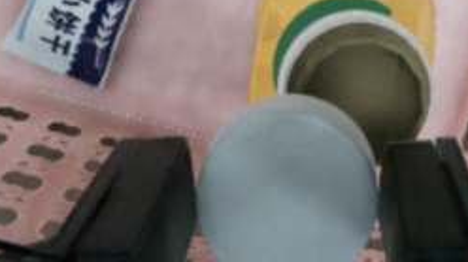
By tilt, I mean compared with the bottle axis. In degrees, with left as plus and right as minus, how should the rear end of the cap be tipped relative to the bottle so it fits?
-3°
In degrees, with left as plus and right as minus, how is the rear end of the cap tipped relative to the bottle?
+3°
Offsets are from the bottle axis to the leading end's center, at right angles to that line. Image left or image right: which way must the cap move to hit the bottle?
Image right
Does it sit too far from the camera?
Yes.
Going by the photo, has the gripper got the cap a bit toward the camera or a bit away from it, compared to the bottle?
A bit away from the camera, 8.0 mm.
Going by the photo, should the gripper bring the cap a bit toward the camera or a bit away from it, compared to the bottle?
A bit toward the camera, 8.0 mm.
